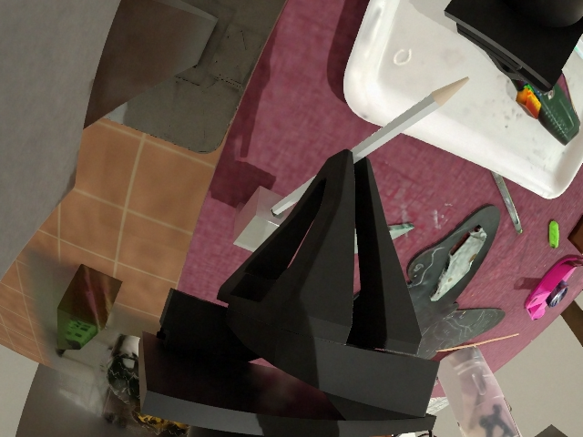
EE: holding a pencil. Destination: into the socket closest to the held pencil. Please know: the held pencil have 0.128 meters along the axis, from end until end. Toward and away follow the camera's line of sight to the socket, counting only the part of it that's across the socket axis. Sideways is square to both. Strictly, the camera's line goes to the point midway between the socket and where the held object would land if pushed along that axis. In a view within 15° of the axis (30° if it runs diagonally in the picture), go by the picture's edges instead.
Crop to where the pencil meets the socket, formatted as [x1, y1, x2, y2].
[230, 150, 330, 250]
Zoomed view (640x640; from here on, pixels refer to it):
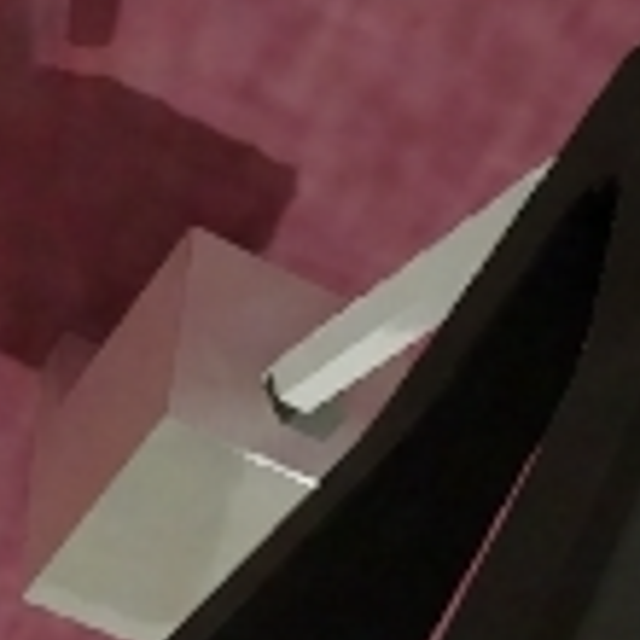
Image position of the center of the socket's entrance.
(305, 398)
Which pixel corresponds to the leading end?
(299, 380)
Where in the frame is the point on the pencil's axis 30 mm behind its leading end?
(473, 258)
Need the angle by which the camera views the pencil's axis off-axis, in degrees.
35°
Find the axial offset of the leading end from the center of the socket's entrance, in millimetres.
7.7 mm
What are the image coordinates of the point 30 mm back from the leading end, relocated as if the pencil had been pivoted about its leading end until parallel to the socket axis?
(480, 170)
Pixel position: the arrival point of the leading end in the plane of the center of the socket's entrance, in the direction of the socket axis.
(258, 428)
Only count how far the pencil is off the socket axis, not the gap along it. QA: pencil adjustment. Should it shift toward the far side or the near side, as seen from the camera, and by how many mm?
Far side, 8.1 mm
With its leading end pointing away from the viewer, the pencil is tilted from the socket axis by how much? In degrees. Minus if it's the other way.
17
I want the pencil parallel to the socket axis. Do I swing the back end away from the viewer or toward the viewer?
Away
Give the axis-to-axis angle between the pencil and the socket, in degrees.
19°
